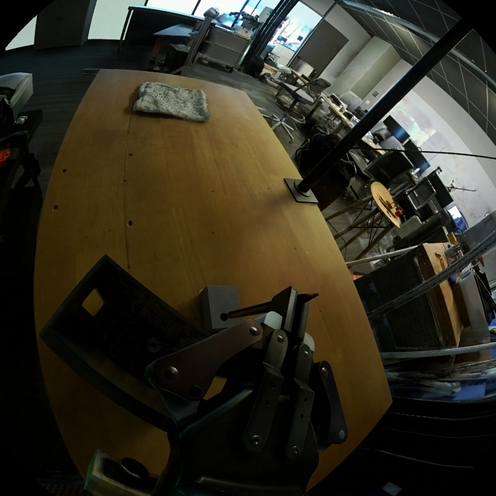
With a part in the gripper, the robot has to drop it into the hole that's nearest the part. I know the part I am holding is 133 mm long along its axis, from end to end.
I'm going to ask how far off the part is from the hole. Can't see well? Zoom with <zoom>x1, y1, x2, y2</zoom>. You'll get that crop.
<zoom>180, 250, 280, 350</zoom>
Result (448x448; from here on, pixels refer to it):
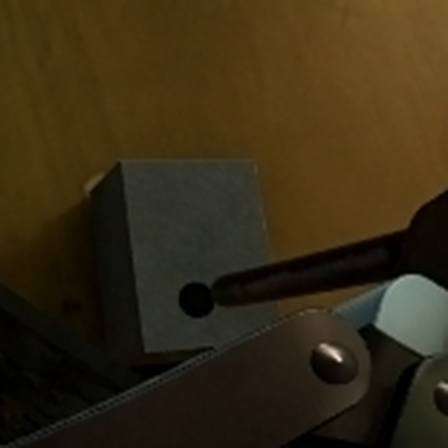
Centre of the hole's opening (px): [196, 299]
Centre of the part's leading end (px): [224, 291]
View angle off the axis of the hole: 24°
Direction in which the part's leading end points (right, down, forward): [-0.48, 0.35, 0.81]
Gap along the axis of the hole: 27 mm
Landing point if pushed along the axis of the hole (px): [186, 310]
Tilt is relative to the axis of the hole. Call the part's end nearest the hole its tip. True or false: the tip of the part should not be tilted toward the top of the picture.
True
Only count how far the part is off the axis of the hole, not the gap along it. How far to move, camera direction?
4 mm away from the camera.
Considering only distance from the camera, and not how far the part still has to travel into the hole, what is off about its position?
It is too close to the camera
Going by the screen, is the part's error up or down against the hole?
The error is down on the screen.
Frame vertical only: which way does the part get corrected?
Toward the top
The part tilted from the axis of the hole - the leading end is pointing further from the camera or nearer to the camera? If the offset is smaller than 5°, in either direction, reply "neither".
neither
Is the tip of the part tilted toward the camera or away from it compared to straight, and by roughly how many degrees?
Away from the camera, 2°
